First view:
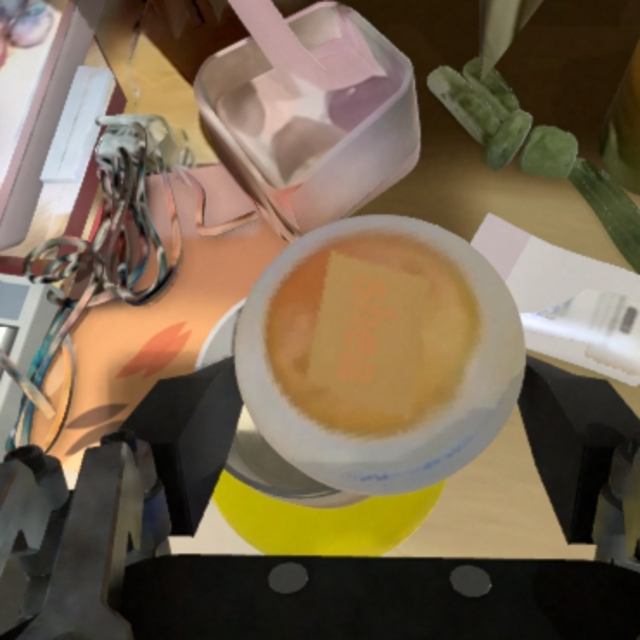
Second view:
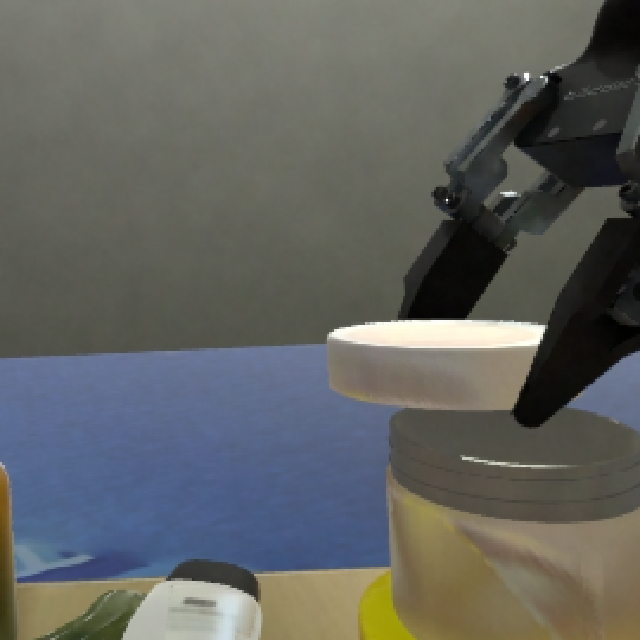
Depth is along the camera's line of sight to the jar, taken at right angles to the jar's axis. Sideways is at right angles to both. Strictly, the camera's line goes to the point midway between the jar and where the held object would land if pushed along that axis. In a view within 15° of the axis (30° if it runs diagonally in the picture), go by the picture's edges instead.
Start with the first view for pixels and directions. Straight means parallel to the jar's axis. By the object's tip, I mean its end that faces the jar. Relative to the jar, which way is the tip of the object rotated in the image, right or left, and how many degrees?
Left, 3.4 degrees
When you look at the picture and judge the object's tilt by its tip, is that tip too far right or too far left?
The tip is too far left.
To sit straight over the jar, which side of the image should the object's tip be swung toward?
Right
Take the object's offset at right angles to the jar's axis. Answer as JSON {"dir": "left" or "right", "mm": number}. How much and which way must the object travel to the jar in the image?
{"dir": "left", "mm": 21.4}
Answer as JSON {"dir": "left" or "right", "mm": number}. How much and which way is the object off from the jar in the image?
{"dir": "right", "mm": 21.4}
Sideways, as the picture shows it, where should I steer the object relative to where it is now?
Further left
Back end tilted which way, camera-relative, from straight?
Toward the camera.
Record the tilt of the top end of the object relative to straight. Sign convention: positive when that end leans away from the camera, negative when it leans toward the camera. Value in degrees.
-2.6°
